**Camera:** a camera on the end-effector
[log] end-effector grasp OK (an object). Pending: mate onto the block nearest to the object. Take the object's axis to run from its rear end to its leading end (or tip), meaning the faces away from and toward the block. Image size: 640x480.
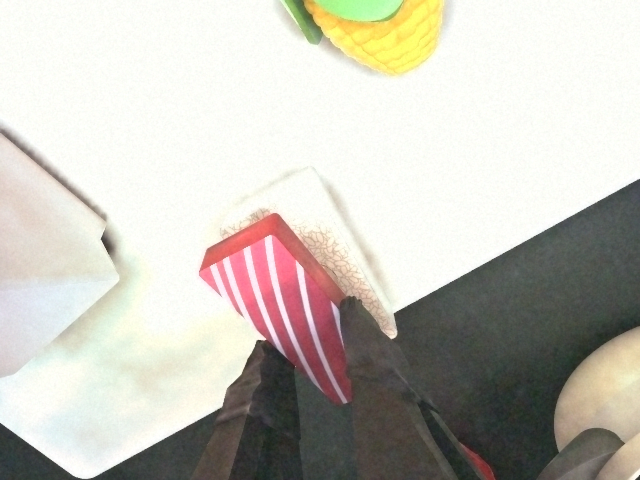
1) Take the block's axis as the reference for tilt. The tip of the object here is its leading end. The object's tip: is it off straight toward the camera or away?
Toward, by 12°.
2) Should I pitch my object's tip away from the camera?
Yes.
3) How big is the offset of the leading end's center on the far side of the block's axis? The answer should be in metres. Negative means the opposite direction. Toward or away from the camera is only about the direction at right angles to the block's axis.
0.0001
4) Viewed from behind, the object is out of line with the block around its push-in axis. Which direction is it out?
Counterclockwise
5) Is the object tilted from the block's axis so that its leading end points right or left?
left
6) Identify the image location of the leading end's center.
(311, 309)
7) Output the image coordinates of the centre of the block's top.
(313, 286)
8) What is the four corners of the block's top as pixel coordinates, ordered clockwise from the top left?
(214, 231), (309, 181), (401, 336), (315, 372)
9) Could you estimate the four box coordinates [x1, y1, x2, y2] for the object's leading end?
[204, 209, 399, 380]
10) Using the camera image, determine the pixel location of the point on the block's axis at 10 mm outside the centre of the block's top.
(311, 302)
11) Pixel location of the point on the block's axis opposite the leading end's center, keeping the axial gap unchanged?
(311, 309)
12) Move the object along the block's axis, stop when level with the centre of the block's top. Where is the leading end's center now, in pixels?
(313, 287)
